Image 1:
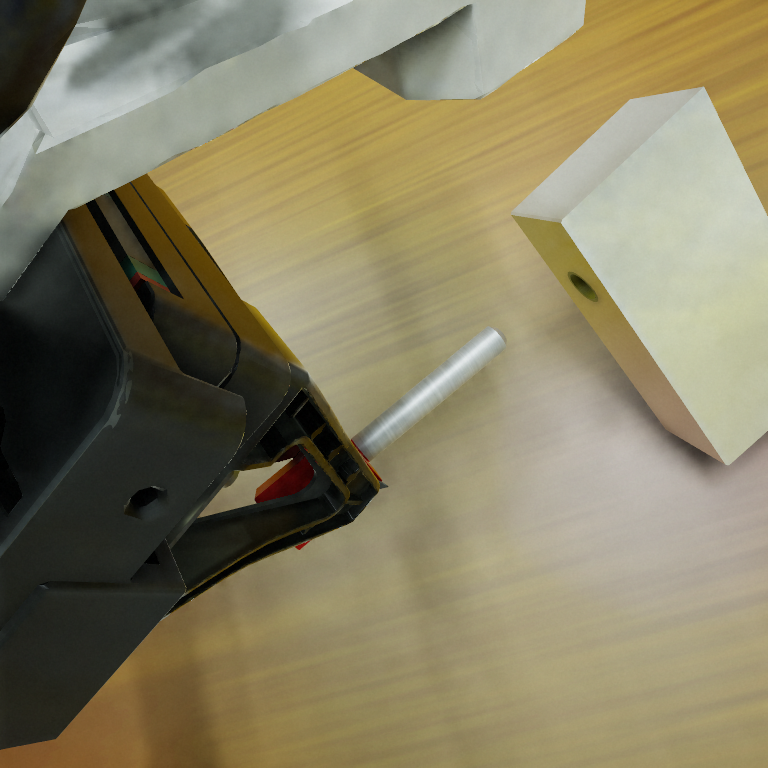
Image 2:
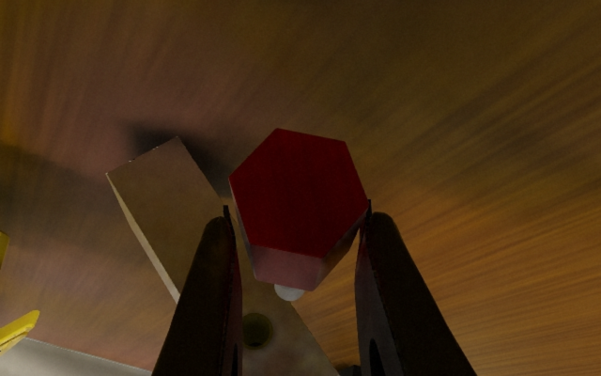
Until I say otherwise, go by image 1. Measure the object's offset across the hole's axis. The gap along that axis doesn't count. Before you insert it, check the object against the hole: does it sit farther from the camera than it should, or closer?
Farther
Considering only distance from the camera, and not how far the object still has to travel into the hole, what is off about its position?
It is too far from the camera
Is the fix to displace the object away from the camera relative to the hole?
No
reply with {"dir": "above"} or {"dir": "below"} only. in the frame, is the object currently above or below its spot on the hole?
{"dir": "above"}
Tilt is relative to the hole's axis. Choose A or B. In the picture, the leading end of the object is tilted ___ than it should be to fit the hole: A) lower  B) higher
A
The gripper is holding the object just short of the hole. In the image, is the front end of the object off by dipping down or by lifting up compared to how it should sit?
down
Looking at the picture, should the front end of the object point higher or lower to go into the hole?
higher
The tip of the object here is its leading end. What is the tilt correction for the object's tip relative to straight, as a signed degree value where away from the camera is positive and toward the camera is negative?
-8°
